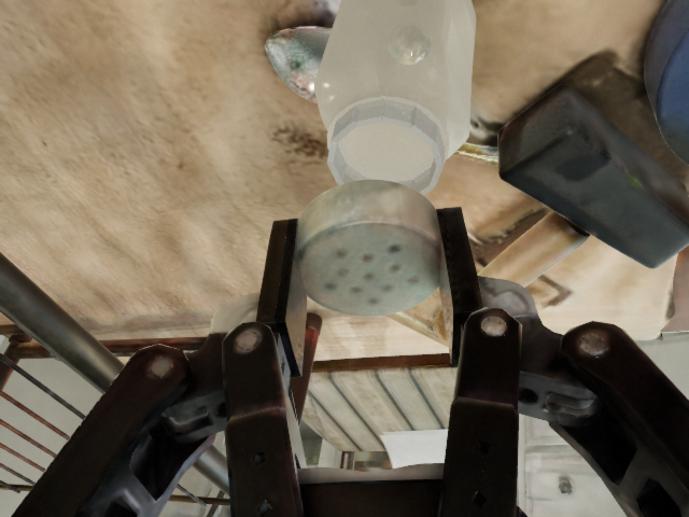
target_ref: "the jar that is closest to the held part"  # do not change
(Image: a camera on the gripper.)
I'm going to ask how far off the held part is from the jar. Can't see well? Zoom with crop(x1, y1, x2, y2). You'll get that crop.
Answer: crop(230, 80, 500, 350)
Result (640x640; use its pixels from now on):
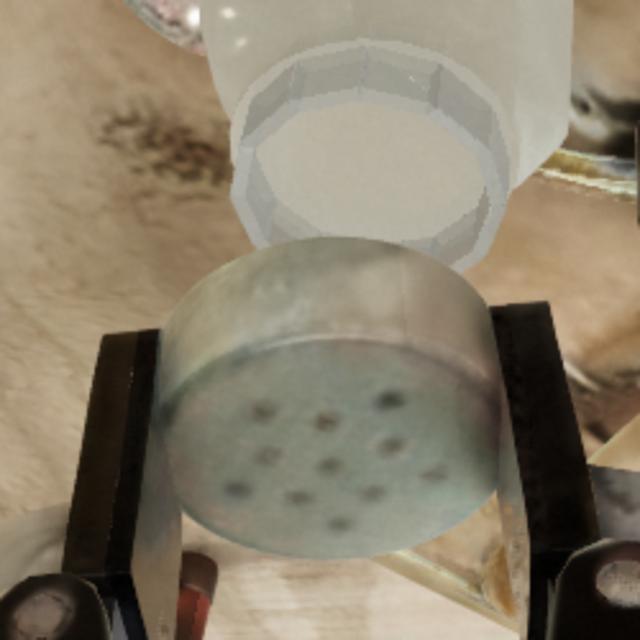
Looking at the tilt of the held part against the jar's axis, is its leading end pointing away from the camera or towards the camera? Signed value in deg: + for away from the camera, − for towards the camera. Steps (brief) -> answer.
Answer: Leading end at [327, 361]
10 mm back along its center line: [330, 422]
If it were straight, that would be at [316, 425]
The difference has a component of 4.1 px towards the camera
At about 5.42 px/mm, that's 4.1 / 5.42 = 0.8 mm
Its back end leans asin(0.8 / 10) = 5° that way, so its leading end points away from the camera
Answer: 5
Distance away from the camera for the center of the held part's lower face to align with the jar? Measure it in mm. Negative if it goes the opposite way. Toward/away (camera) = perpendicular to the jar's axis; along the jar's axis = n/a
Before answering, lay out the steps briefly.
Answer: Leading end at [327, 361], jar at [365, 201]
Gap along the axis ≈ 24.0 mm
Pushed straight on, it lands at [351, 224]
Its miss has a component of 25.7 px away from the camera
Scale that way ≈ 5.76 px/mm
Offset = 25.7 / 5.76 = 4.5 mm
Answer: -4.5
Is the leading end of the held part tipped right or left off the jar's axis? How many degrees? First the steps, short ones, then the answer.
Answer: Leading end at [327, 361]
10 mm back along its center line: [330, 422]
If it were straight, that would be at [316, 425]
The difference has a component of 13.1 px right
At about 8.72 px/mm, that's 13.1 / 8.72 = 1.5 mm
Its back end leans asin(1.5 / 10) = 9° that way, so its leading end points left
Answer: left, 9 deg
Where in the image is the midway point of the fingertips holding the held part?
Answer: [330, 374]
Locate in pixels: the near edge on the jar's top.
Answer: [385, 89]
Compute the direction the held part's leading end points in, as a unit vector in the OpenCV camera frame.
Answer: [0.00, -0.74, 0.68]
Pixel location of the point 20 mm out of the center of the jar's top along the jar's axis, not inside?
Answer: [346, 313]
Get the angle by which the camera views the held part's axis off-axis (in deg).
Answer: 45 deg
